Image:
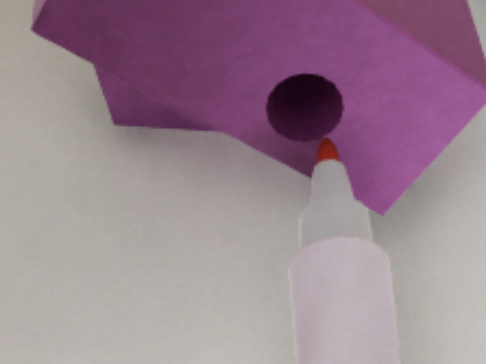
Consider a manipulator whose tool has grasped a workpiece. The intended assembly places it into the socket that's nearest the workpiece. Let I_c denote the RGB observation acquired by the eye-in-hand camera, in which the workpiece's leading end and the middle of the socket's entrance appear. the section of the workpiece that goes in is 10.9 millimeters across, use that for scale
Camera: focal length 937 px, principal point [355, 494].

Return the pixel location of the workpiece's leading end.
[326, 139]
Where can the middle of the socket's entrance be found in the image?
[304, 108]
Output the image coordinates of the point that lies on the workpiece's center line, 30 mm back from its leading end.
[342, 304]
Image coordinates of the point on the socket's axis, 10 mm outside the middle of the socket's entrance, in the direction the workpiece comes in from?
[310, 151]
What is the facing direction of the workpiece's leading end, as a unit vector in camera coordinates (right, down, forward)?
[-0.09, -0.93, 0.34]
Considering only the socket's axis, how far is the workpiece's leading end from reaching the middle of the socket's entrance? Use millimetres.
3 mm
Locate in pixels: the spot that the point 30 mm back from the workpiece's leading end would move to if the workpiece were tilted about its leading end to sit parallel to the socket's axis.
[347, 277]
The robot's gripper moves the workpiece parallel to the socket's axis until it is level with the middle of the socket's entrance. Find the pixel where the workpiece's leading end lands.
[324, 128]
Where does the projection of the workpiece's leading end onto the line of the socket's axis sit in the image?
[306, 119]
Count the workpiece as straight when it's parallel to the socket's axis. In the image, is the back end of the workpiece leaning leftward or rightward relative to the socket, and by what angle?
Leftward, 2°
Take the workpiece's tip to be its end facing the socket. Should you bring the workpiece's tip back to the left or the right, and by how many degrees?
The left, 2°
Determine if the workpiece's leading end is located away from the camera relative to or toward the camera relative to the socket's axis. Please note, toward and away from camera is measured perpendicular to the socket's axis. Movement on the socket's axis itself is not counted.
Away
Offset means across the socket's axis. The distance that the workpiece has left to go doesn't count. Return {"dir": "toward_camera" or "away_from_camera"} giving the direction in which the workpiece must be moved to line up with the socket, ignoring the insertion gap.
{"dir": "toward_camera"}
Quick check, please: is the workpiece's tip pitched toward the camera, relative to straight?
Yes
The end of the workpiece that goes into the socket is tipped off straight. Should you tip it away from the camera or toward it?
away
